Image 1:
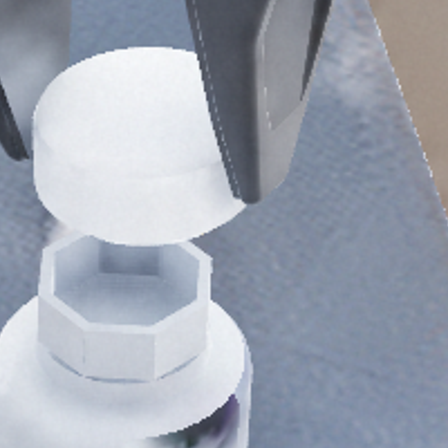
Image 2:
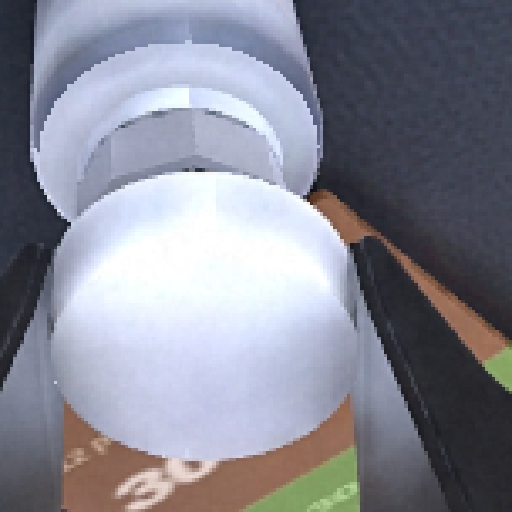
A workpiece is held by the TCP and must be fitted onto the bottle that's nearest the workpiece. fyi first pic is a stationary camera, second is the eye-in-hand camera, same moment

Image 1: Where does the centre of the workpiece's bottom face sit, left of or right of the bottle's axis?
Right

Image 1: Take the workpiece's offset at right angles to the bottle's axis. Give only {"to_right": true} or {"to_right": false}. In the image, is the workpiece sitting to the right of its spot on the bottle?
{"to_right": true}

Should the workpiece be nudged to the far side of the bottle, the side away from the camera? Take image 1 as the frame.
No

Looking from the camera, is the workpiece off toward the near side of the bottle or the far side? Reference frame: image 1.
Far side

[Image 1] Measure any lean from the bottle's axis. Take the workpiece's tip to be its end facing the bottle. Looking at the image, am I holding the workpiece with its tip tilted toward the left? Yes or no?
No

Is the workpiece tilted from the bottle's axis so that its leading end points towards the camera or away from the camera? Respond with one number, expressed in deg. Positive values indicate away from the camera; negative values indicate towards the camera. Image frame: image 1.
-3

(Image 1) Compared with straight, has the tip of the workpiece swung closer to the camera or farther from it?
closer
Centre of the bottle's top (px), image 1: [124, 276]
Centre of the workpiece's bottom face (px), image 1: [147, 184]
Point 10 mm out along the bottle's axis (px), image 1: [126, 212]
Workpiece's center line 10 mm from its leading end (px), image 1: [145, 116]
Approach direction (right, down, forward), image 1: [-0.03, 0.75, 0.66]
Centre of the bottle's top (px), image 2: [187, 240]
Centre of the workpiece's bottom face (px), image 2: [201, 277]
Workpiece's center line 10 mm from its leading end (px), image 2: [203, 356]
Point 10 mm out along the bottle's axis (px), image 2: [194, 312]
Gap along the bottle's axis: 10.7 mm
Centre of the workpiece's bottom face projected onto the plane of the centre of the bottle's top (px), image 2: [193, 200]
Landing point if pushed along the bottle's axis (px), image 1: [145, 251]

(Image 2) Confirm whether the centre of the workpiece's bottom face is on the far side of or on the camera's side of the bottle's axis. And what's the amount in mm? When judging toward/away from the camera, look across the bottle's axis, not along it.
Camera's side, 5.1 mm

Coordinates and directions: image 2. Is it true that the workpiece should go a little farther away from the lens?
Yes
